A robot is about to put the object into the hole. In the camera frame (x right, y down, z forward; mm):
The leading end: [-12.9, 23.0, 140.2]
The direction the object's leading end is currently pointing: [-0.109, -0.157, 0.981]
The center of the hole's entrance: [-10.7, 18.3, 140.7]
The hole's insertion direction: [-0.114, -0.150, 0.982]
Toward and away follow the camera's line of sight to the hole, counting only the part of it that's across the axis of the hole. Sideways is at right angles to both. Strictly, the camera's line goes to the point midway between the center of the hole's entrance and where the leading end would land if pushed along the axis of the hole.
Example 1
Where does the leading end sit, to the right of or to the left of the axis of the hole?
Left
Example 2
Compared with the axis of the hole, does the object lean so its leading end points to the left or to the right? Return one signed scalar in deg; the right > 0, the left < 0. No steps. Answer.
0
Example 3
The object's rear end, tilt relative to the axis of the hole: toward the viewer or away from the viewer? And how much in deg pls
0°
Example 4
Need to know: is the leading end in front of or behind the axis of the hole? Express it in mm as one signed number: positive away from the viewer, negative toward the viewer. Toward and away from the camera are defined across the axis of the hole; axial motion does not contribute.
+4.3
